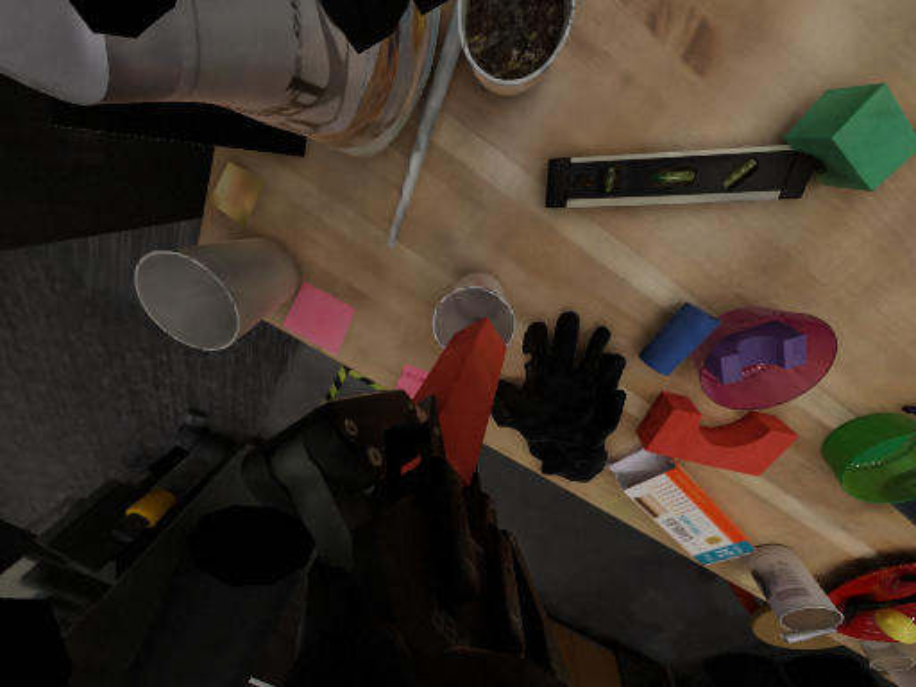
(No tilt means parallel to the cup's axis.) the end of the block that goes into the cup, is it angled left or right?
right

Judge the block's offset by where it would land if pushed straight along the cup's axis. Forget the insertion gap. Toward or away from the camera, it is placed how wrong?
Too far away from the camera

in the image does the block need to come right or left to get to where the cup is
left
